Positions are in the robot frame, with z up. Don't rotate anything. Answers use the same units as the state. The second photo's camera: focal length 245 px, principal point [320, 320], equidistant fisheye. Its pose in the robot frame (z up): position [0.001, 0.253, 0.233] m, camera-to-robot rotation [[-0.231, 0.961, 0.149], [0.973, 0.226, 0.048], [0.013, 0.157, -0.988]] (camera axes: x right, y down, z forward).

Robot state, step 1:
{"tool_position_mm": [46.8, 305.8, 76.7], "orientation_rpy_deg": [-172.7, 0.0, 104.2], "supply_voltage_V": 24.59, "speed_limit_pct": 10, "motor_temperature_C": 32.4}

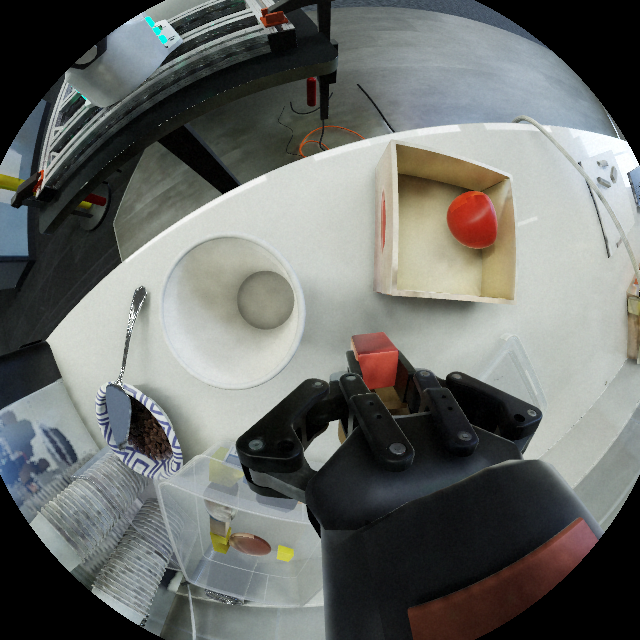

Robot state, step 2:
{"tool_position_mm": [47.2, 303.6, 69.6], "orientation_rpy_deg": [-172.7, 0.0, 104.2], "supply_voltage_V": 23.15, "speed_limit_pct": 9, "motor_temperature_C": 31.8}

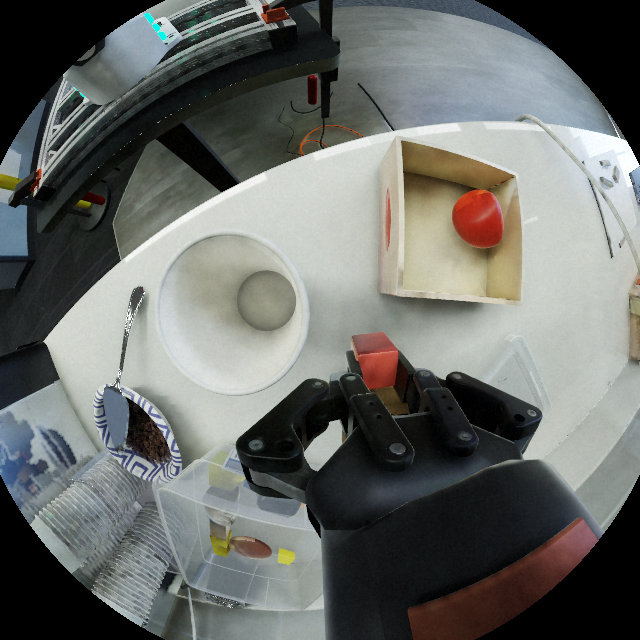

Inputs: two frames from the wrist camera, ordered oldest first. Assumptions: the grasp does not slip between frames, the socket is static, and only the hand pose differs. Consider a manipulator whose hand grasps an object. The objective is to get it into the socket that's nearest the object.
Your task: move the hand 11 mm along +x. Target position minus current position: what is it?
[11.0, 0.0, 0.0]

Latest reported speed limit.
9%
